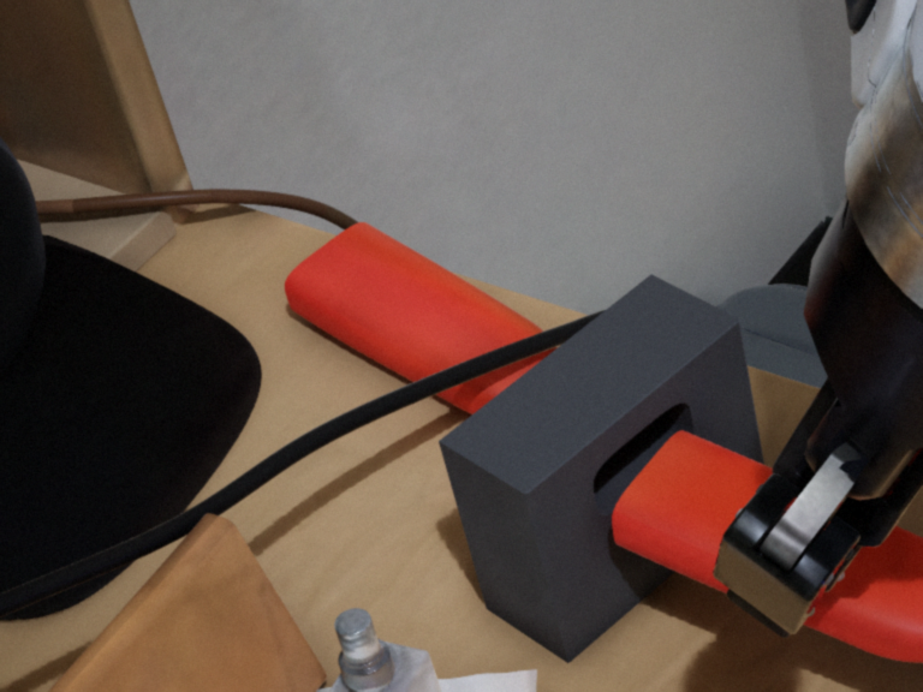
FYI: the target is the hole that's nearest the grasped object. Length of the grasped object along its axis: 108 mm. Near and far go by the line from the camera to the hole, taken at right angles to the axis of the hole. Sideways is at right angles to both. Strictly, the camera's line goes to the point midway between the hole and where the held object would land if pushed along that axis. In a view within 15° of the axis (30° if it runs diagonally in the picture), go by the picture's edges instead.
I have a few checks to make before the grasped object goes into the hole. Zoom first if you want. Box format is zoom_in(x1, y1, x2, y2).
zoom_in(353, 122, 923, 692)
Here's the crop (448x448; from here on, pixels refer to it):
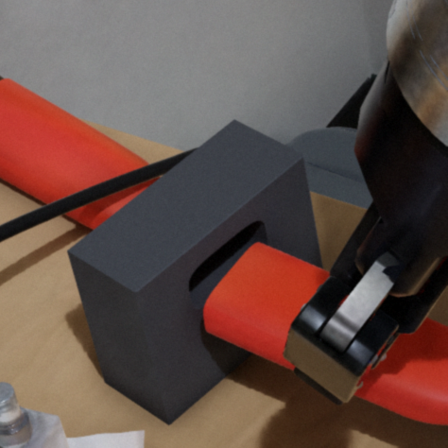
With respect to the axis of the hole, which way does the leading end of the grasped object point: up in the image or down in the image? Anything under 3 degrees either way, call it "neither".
Down
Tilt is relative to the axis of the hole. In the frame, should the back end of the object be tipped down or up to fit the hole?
down
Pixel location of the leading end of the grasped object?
[232, 286]
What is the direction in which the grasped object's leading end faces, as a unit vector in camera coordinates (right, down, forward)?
[-0.79, -0.33, 0.51]
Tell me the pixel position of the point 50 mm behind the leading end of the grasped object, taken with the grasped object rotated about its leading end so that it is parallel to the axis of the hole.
[329, 343]
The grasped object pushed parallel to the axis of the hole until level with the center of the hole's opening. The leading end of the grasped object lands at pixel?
[223, 281]
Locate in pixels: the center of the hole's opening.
[228, 264]
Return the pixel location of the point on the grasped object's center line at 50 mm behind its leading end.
[344, 335]
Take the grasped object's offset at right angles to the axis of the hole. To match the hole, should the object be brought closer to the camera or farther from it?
Closer
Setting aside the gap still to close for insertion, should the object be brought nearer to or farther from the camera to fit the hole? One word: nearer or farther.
nearer
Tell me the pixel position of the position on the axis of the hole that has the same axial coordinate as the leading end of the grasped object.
[237, 269]
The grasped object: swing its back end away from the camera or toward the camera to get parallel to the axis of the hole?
Toward
